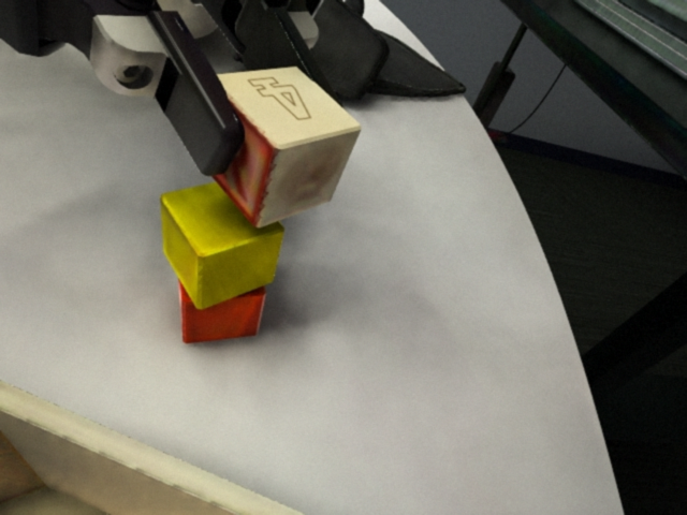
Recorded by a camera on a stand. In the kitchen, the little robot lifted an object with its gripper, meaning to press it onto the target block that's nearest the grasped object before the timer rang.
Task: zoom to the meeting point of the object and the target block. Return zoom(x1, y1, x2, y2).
zoom(80, 60, 420, 400)
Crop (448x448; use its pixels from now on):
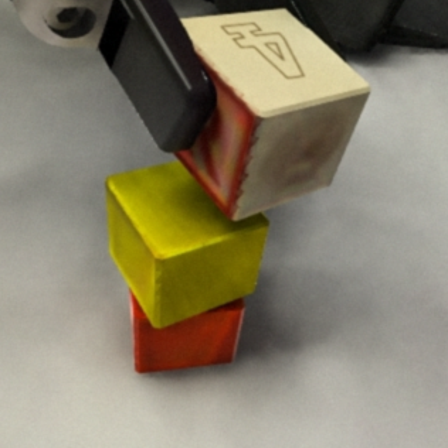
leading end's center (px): (247, 161)
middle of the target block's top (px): (189, 198)
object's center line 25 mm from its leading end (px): (271, 69)
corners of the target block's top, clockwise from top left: (102, 173), (214, 150), (273, 223), (157, 258)
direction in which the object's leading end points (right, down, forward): [-0.33, 0.61, 0.72]
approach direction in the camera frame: [-0.25, 0.67, 0.70]
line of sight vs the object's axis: 49.3°
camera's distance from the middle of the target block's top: 14.3 cm
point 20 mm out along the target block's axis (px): (194, 131)
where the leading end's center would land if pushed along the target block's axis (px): (239, 206)
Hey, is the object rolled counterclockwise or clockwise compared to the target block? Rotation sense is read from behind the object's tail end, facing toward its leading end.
counterclockwise
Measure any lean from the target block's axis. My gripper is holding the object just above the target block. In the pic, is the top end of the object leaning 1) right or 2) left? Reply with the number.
1
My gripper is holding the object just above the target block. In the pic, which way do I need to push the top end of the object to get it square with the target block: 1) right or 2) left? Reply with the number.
2
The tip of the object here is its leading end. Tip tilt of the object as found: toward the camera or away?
As found, the tip is tilted 3.9° away from the camera.
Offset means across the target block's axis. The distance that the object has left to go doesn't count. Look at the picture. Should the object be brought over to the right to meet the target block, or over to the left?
left
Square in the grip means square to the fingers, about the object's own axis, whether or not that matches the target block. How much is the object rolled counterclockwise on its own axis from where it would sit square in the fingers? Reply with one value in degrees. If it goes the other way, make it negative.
-0.4
